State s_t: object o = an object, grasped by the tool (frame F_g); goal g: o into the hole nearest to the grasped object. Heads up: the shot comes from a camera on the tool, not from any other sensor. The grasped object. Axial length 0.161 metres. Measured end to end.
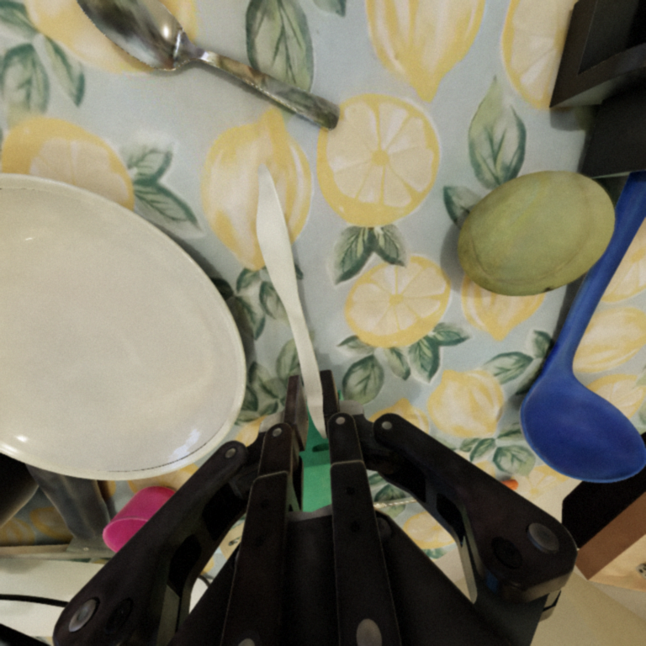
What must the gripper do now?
Swing the object's rear end 7° left, pivoting on its leading end. Move the object 4 mm left and 5 mm closer to the camera. Then guide it straight in.

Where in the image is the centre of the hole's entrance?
[322, 447]

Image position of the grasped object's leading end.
[325, 437]

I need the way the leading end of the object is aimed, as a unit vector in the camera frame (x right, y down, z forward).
[0.19, 0.93, 0.32]

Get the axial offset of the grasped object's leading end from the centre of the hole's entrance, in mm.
2

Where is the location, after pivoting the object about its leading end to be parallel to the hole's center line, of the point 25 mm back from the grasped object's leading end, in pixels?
[313, 408]

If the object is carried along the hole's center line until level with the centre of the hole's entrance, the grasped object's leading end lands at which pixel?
[326, 439]
